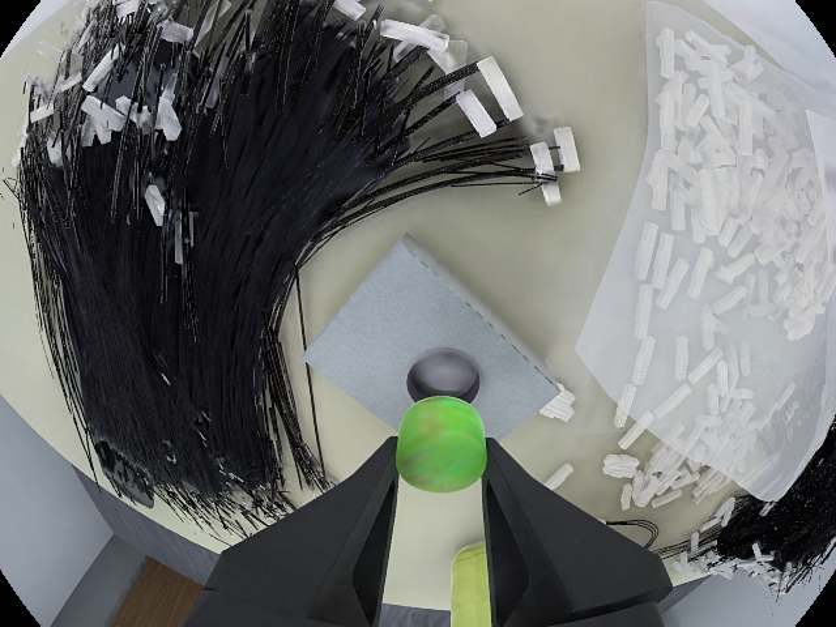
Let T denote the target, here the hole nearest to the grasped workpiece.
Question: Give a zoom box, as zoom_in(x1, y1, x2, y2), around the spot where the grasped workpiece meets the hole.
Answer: zoom_in(350, 310, 530, 490)
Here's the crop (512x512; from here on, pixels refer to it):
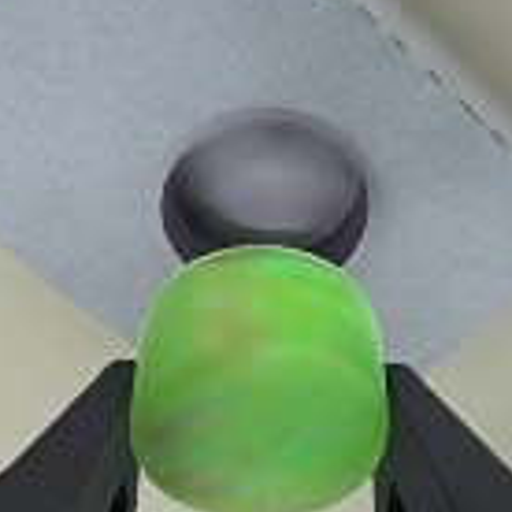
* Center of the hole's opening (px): [264, 212]
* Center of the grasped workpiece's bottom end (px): [259, 338]
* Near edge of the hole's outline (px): [264, 118]
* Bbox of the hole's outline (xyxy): [161, 119, 369, 295]
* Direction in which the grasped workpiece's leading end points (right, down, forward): [0.06, -0.36, 0.93]
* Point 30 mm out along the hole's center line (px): [265, 338]
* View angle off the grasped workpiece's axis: 41°
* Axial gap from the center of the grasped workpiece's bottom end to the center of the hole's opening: 27.7 mm
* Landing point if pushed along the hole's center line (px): [260, 223]
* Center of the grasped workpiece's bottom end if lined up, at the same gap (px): [265, 326]
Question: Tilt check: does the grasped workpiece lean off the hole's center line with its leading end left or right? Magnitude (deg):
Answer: 0°
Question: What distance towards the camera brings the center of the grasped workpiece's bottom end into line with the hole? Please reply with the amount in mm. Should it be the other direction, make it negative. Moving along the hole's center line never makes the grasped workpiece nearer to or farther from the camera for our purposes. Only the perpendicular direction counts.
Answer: 2.0
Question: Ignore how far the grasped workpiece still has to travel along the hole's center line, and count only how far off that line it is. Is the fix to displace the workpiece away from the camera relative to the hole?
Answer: No
